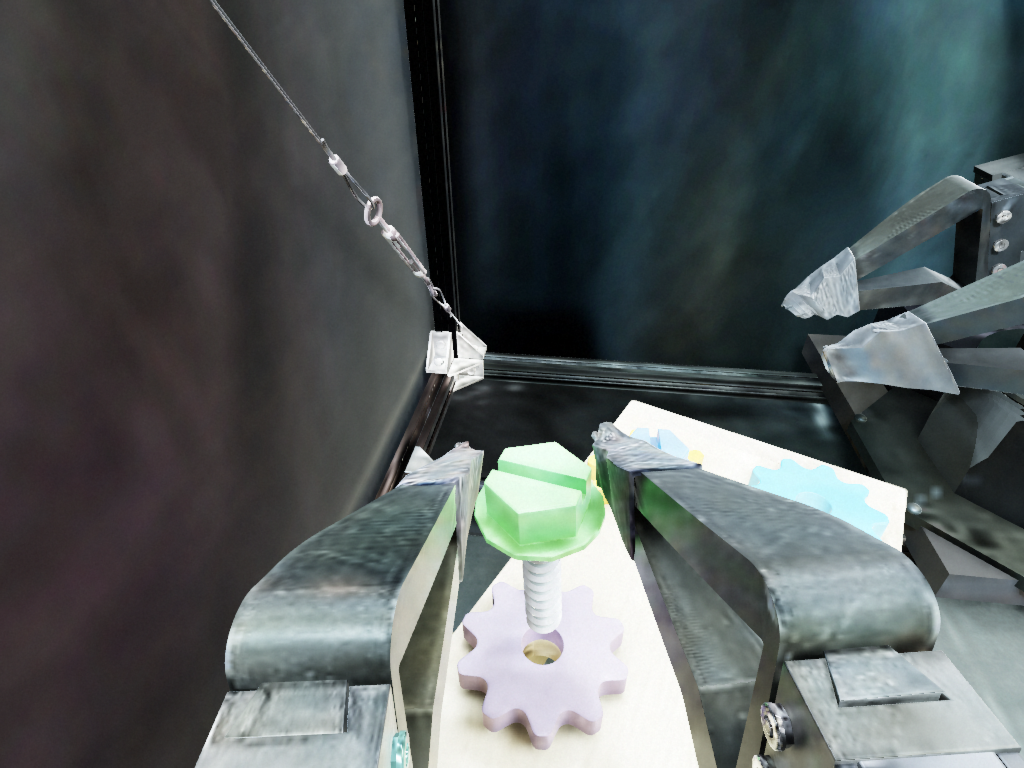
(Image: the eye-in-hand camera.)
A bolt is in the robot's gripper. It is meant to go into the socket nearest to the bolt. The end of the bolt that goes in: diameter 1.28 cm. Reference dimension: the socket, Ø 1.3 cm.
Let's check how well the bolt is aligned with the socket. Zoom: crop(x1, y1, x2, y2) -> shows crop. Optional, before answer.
crop(410, 530, 610, 730)
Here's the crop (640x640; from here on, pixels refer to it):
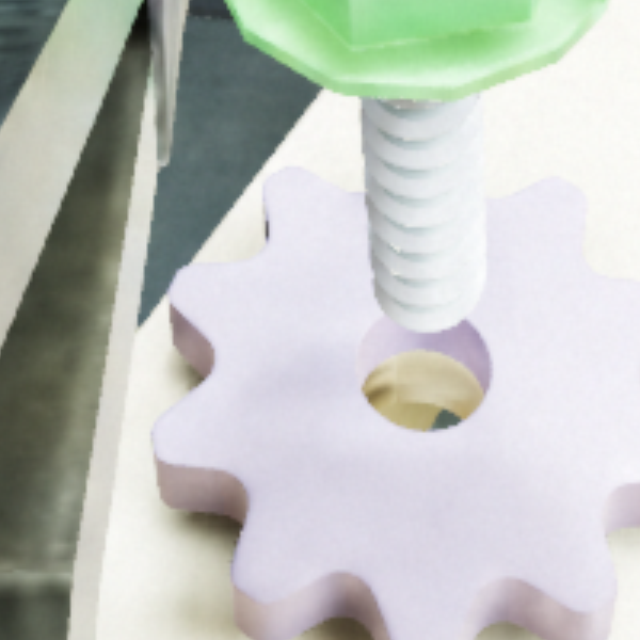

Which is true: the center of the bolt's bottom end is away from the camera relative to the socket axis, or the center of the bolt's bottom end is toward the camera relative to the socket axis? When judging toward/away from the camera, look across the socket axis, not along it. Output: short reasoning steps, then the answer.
Bottom at (428, 283), socket at (423, 365)
Gap along the axis ≈ 10.9 mm
Pushed straight in, it lands at (426, 348)
Its miss has a component of 16.9 px away from the camera
Scale that way ≈ 9.46 px/mm
Offset = 16.9 / 9.46 = 1.8 mm
Final answer: away

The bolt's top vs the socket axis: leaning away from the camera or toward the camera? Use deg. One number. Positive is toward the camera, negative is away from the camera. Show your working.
If it were straight, the bolt would be seen about 33° from end-on
It's seen about 34° from end-on
Its top leans 34 - 33 = 1° away from the camera, so its bottom points toward the camera
Final answer: -1
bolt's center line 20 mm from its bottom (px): (423, 151)
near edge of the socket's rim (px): (421, 430)
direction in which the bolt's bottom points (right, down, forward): [0.05, 0.83, 0.56]
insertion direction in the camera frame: [0.01, 0.82, 0.57]
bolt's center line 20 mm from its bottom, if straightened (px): (432, 153)
